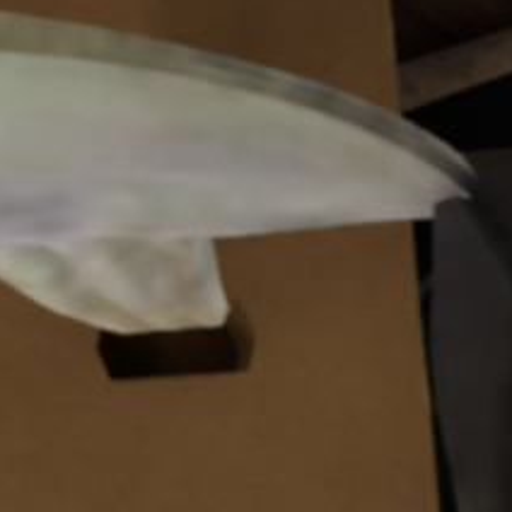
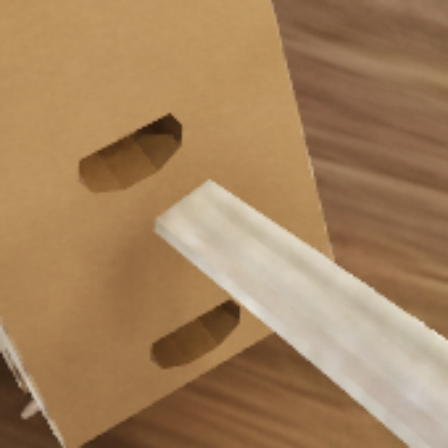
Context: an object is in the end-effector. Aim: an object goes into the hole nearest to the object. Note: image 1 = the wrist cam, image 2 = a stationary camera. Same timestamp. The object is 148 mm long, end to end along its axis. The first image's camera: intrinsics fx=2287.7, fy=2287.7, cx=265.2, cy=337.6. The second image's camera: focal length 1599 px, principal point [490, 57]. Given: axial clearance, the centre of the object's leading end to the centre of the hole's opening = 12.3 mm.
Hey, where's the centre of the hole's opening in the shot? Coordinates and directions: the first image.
[175, 328]
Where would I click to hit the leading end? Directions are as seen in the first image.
[172, 311]
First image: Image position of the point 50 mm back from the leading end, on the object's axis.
[122, 276]
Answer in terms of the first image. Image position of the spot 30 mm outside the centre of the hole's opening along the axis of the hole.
[216, 269]
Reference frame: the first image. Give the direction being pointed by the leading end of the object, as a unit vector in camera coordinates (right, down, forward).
[0.03, 0.04, 1.00]
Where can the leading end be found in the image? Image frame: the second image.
[185, 208]
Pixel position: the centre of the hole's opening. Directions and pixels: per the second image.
[133, 159]
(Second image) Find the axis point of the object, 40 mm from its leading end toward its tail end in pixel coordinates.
[393, 363]
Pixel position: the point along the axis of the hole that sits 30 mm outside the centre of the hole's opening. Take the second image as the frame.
[240, 306]
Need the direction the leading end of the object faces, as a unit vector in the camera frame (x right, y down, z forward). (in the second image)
[-0.70, -0.38, 0.61]
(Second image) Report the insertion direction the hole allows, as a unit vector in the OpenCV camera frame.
[-0.57, -0.55, 0.61]
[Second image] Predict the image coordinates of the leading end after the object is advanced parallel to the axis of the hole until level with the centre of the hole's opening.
[144, 151]
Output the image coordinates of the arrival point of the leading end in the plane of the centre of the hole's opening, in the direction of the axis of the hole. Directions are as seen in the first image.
[158, 333]
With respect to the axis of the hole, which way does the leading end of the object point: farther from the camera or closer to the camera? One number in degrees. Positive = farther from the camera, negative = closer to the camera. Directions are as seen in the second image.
4
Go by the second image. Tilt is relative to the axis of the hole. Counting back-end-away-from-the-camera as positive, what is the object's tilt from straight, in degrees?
-4 degrees
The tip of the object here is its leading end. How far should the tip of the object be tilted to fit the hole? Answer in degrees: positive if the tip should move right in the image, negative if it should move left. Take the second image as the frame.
+12°
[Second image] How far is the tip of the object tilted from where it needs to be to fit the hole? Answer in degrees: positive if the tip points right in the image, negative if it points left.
-12°
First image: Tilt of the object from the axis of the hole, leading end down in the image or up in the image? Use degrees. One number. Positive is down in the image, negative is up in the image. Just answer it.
-7
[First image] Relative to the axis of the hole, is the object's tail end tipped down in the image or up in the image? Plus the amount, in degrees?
down, 7°
